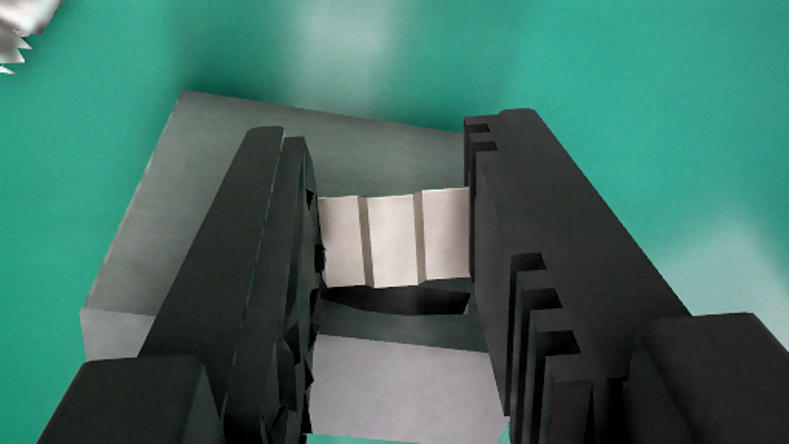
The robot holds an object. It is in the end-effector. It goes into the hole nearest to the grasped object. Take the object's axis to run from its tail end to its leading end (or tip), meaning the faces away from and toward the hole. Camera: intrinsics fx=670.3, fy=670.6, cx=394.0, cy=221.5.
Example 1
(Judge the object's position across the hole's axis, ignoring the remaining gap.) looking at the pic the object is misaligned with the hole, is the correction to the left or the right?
to the left
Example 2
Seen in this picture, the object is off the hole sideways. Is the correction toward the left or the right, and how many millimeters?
Toward the left, 0.6 mm
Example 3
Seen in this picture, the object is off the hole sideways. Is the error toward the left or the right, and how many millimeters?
Toward the right, 0.6 mm
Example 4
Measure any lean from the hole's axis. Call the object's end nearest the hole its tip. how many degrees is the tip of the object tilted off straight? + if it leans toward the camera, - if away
+13°
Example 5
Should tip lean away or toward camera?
away
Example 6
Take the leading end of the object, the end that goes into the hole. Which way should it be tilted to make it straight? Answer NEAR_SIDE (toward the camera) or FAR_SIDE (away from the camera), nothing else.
FAR_SIDE
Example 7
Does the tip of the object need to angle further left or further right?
Further left
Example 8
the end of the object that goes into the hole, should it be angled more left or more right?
left
